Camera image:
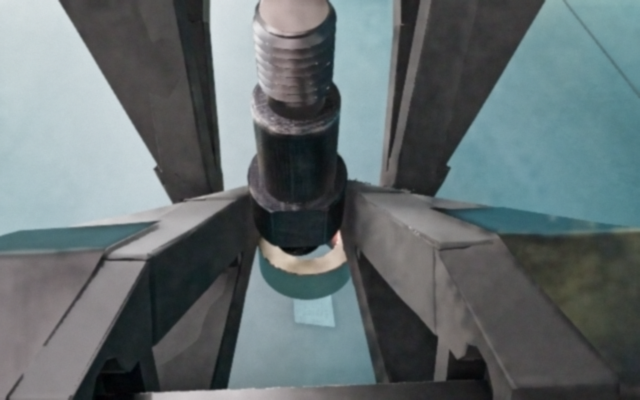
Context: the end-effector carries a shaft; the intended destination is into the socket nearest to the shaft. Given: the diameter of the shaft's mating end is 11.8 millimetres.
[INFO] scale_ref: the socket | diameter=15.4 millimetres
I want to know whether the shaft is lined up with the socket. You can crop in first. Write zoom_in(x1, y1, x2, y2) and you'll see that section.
zoom_in(110, 40, 390, 320)
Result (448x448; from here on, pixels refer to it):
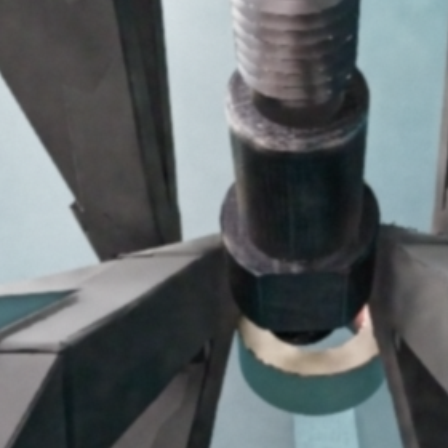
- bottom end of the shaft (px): (300, 314)
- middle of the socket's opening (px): (315, 312)
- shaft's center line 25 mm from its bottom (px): (298, 220)
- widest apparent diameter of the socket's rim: 98 px
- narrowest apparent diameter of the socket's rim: 73 px
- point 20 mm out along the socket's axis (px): (316, 217)
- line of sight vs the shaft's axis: 28°
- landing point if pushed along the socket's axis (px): (300, 333)
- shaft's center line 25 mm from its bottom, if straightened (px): (300, 186)
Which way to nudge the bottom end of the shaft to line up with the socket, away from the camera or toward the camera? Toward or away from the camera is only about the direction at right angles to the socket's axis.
away
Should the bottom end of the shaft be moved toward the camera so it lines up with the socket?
no
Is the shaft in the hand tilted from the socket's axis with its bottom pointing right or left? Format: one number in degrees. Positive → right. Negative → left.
0
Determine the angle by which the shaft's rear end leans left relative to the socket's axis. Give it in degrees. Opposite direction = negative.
0
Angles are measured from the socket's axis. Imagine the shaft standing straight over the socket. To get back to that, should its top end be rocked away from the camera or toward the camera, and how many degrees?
Away from the camera, 14 degrees.
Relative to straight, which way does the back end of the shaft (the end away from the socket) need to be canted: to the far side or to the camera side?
Far side
